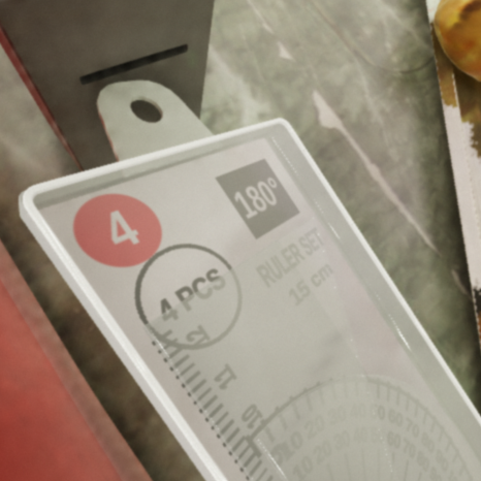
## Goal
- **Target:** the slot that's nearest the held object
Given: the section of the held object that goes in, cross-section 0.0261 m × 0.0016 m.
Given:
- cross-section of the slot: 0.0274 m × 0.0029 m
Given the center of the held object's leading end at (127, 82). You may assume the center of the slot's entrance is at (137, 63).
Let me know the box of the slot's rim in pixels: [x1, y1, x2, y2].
[78, 43, 187, 85]

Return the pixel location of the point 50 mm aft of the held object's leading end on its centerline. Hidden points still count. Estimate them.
(243, 256)

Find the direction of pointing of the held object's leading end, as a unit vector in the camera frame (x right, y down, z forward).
[-0.55, -0.84, -0.03]

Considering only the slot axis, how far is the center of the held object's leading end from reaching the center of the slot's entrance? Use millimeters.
3.5 mm

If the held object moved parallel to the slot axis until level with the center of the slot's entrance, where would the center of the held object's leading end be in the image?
(119, 70)

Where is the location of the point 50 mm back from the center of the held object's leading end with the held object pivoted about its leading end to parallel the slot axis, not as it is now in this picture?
(245, 254)

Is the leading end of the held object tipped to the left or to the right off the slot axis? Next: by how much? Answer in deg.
Right, 1 degree

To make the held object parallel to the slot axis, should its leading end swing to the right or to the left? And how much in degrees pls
Left, 1 degree

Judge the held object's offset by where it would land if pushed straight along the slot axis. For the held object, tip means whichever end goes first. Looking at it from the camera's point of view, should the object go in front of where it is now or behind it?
behind

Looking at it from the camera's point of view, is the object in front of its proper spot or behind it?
front

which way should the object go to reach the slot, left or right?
right

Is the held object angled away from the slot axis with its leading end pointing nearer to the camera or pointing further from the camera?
Nearer

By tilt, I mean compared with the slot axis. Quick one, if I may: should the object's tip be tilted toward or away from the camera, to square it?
Away

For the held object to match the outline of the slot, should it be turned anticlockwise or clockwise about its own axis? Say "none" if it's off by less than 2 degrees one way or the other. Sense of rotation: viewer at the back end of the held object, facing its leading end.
Anticlockwise

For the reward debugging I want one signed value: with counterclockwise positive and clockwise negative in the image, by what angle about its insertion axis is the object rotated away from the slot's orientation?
-18°
